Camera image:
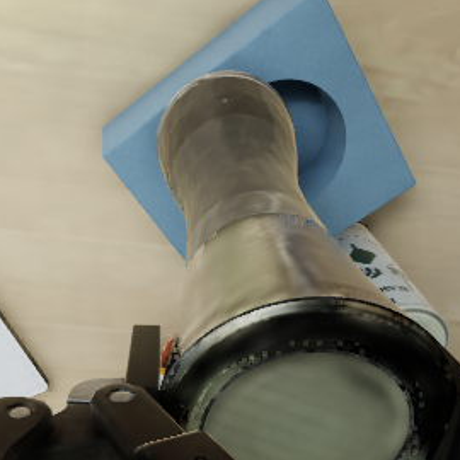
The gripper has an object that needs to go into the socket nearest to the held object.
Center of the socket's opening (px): [281, 150]
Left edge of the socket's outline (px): [215, 151]
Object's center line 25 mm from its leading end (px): [229, 163]
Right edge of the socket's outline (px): [346, 148]
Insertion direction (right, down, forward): [-0.06, -0.58, 0.81]
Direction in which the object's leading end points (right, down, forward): [0.01, -0.60, 0.80]
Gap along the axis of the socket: 15.7 mm
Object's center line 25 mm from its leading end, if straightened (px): [233, 162]
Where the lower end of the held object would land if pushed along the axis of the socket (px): [219, 135]

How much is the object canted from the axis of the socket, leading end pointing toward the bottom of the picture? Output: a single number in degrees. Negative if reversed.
-1

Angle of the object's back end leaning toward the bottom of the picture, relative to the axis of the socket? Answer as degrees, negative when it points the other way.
1

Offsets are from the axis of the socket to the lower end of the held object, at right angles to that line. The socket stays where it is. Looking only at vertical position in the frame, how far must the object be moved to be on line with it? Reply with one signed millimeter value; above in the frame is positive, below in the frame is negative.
-7.5 mm

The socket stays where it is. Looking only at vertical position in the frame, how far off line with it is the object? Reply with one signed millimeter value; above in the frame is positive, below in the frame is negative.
+7.5 mm

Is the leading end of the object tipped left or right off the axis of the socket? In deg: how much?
4° right

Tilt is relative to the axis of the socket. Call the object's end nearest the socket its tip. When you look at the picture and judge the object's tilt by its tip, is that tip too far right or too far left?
The tip is too far right.
